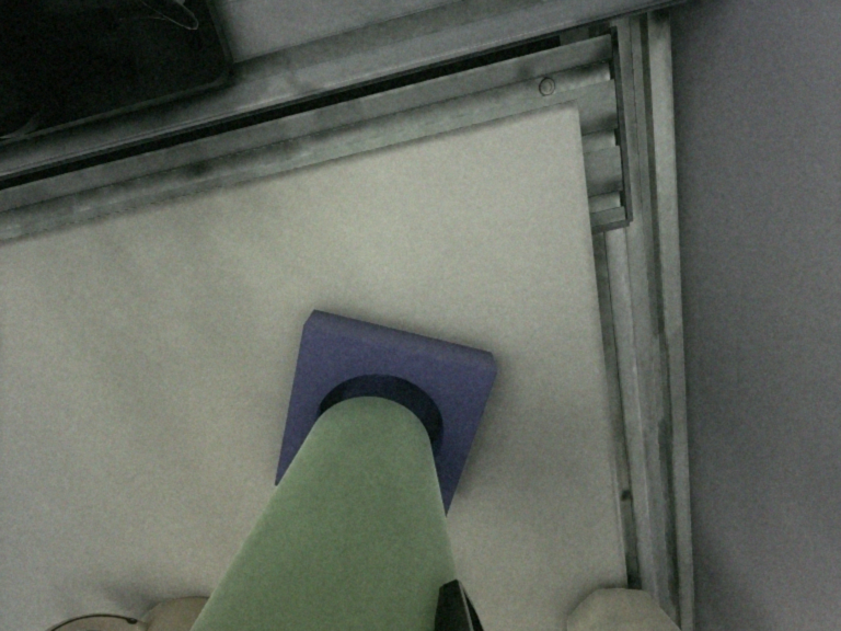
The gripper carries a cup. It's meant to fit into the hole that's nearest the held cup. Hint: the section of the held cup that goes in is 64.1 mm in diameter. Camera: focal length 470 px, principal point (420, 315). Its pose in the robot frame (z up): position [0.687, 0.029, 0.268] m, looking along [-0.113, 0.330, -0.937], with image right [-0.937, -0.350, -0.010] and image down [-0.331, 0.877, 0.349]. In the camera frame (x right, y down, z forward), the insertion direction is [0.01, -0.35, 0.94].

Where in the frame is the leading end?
(370, 447)

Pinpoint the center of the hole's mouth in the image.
(378, 432)

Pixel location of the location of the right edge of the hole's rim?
(442, 442)

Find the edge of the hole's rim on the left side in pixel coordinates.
(314, 422)

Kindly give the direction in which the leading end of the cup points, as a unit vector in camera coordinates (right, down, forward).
[0.01, -0.35, 0.94]

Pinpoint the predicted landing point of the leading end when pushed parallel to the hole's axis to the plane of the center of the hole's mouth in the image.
(372, 435)

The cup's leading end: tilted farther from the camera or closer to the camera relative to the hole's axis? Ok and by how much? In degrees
0°

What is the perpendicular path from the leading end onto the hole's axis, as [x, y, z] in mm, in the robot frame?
[-2.4, -3.3, 0.0]

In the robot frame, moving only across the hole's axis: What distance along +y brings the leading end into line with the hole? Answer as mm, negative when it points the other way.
-3.3

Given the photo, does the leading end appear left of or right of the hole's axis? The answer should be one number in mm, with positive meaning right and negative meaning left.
-3.0

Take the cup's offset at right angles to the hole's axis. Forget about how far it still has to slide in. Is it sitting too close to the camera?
No

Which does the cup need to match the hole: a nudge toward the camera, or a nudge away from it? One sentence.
It needs a nudge toward the camera.

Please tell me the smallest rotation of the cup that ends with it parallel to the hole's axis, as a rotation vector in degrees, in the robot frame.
[0, 0, 0]

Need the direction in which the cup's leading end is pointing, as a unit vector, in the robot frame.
[0.00, 0.00, -1.00]
